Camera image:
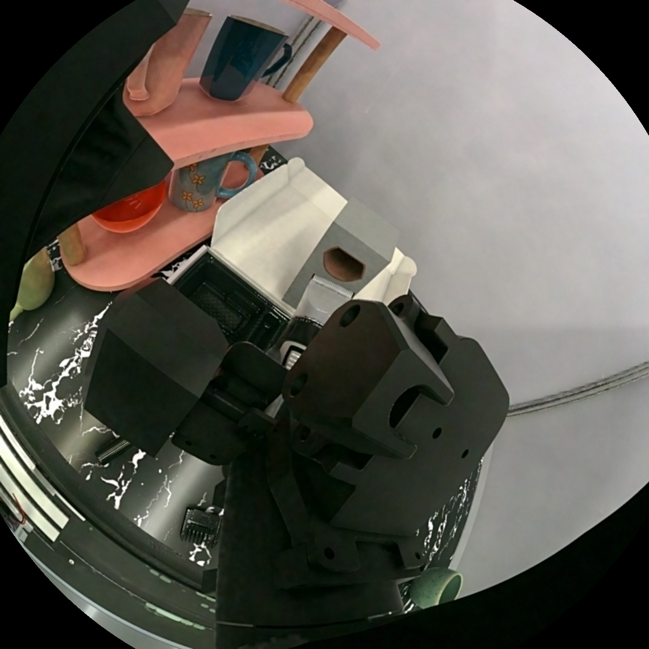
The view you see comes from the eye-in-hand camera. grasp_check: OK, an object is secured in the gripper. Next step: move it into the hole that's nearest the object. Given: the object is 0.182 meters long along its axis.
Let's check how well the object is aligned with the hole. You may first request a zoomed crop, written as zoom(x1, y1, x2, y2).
zoom(190, 210, 440, 460)
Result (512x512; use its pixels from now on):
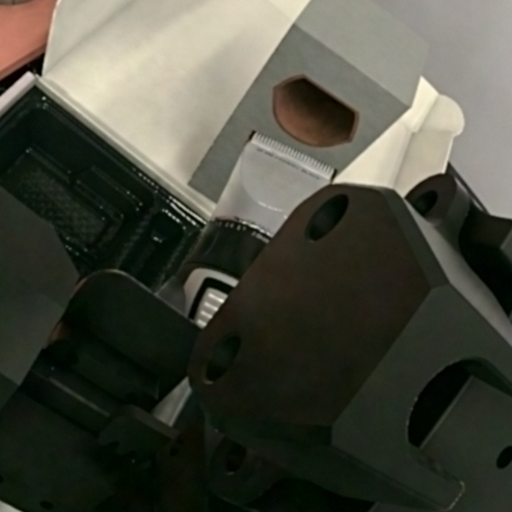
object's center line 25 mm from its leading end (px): [275, 189]
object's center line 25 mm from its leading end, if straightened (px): [276, 186]
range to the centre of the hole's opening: 26.3 cm
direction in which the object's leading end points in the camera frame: [0.36, -0.77, 0.53]
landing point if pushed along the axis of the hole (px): [317, 108]
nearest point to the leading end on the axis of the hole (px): [292, 155]
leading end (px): [295, 148]
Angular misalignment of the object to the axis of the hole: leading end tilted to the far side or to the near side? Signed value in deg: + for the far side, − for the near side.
-3.3
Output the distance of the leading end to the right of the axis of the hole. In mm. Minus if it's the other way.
0.3
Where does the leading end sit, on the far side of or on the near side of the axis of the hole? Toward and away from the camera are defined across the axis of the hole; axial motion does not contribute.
near side
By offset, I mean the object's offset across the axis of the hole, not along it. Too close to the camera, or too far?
Too close.
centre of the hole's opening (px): [313, 114]
